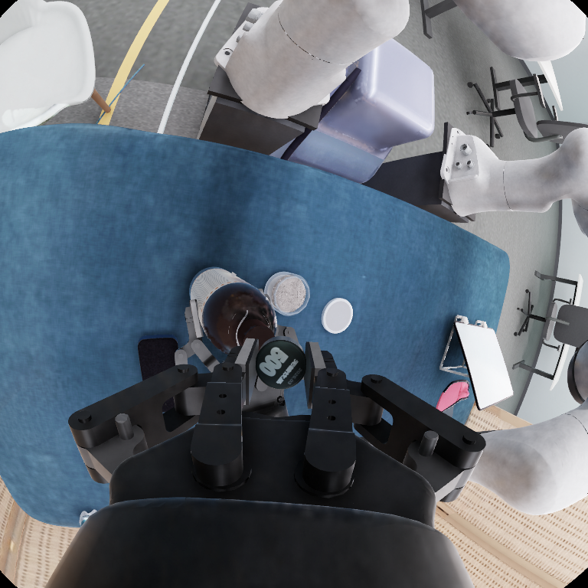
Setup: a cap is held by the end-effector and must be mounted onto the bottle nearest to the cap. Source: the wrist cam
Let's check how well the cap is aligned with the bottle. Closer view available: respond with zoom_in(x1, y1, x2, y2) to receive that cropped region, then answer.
zoom_in(220, 300, 320, 400)
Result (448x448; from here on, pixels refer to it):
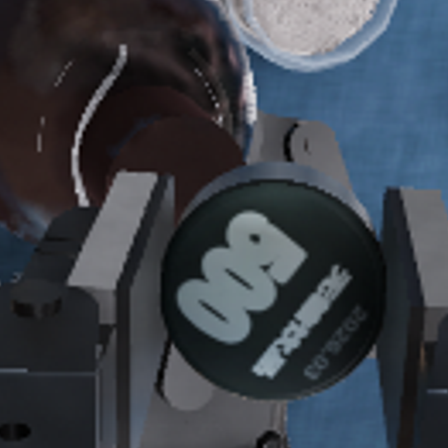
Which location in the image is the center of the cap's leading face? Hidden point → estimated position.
(275, 265)
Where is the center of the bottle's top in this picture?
(177, 187)
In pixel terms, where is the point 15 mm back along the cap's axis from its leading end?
(273, 294)
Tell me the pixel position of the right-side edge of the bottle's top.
(248, 175)
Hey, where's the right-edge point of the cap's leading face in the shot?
(380, 253)
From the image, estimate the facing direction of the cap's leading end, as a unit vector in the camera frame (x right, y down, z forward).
[-0.03, 0.00, 1.00]
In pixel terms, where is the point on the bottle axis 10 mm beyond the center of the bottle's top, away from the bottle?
(199, 210)
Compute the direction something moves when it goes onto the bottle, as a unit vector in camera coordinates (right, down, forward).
[-0.44, -0.20, 0.87]
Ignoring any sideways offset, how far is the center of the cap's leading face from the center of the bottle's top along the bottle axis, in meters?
0.0374 m
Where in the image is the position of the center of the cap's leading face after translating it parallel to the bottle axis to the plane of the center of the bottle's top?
(180, 170)
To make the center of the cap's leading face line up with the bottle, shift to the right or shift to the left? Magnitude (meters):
Left, 0.0005 m
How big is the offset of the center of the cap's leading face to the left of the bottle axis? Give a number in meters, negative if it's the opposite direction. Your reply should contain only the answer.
-0.0005
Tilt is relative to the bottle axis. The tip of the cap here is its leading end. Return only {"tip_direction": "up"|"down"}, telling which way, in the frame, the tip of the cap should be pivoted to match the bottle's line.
{"tip_direction": "up"}
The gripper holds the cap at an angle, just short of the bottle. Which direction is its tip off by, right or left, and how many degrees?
Right, 24 degrees
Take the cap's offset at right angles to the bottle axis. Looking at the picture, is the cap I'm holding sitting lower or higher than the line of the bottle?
higher
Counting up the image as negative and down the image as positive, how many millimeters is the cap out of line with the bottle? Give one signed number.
-2.8 mm
